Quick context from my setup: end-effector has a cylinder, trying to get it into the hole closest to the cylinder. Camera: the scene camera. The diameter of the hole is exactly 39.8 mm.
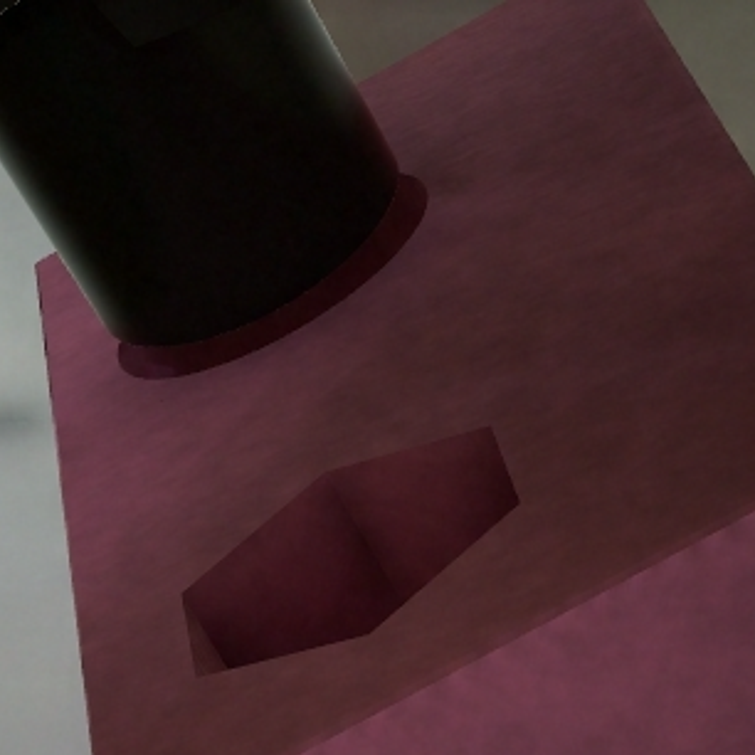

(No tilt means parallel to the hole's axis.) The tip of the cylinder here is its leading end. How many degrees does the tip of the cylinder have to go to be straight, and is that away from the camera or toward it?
6.7°, toward the camera
